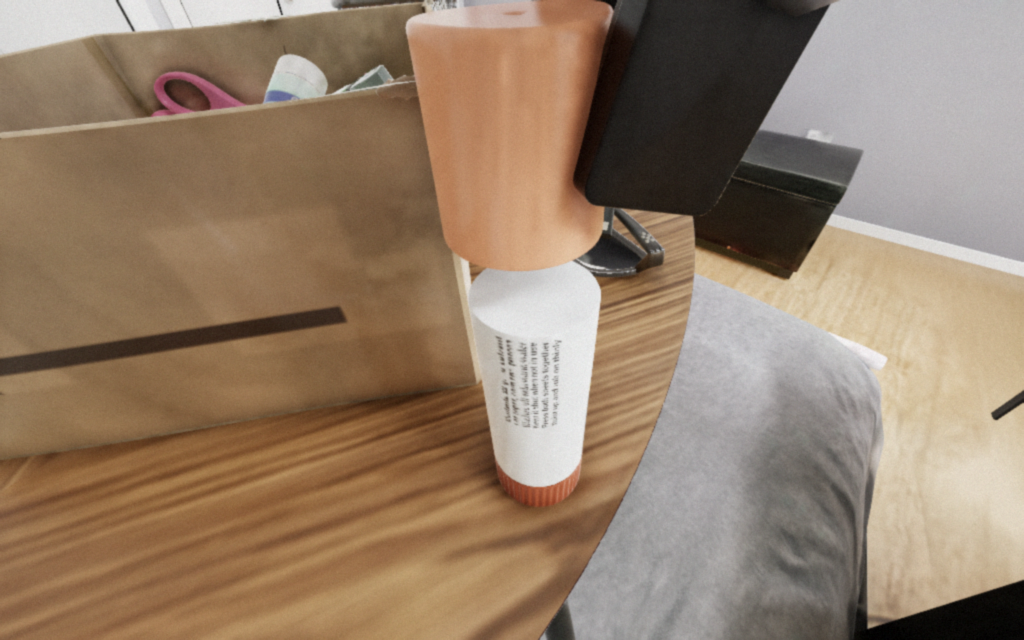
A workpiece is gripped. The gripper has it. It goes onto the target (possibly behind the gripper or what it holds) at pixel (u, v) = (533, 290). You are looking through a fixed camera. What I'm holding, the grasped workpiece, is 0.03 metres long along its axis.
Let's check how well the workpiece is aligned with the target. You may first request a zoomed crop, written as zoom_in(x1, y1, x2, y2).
zoom_in(240, 0, 750, 510)
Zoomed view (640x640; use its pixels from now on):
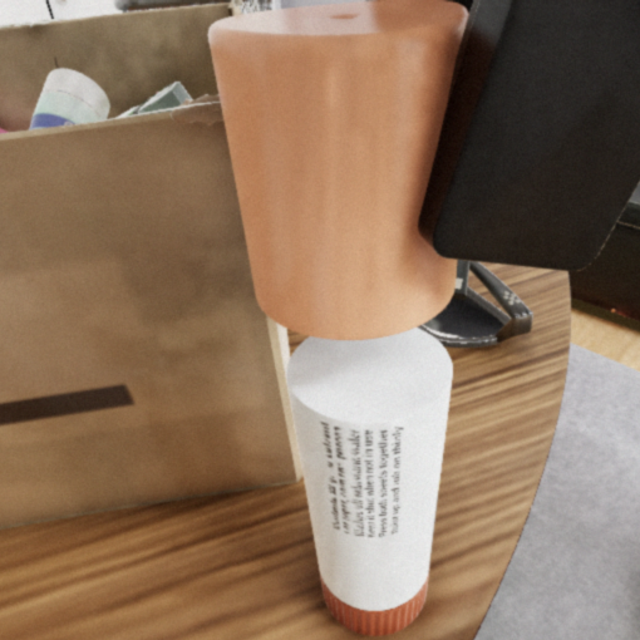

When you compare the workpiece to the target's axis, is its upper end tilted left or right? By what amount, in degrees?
0.5 deg right

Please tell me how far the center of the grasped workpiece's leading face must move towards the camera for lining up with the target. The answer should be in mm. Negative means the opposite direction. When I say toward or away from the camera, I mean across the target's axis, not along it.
-0.9
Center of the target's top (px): (368, 364)
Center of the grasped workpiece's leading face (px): (354, 282)
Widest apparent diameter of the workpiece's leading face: 199 px
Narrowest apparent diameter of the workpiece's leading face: 103 px
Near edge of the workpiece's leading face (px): (355, 342)
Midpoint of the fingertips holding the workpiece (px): (447, 207)
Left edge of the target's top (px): (285, 367)
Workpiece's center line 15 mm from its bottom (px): (350, 171)
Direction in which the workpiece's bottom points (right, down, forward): [0.05, 0.72, 0.69]
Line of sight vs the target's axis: 51.9 deg
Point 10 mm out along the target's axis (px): (367, 311)
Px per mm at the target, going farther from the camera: 3.8

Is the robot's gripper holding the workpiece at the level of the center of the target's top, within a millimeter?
No
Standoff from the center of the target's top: 15.3 mm
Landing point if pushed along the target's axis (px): (358, 368)
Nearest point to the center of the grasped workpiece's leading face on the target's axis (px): (366, 279)
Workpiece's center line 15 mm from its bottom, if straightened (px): (349, 170)
